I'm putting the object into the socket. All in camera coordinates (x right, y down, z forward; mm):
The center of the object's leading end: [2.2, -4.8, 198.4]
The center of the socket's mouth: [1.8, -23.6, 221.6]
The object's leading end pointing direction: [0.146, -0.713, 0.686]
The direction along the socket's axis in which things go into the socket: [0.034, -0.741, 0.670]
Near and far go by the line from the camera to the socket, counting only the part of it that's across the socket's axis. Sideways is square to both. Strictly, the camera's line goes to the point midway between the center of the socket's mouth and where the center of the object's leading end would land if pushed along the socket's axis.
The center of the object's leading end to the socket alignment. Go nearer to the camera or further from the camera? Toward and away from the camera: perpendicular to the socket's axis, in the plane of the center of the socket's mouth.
Further

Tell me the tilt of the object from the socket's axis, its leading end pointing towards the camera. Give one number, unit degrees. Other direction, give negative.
-1.6

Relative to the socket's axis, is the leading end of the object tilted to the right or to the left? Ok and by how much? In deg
Right, 6.5°

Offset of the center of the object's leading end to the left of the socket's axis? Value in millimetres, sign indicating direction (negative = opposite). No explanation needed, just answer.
-1
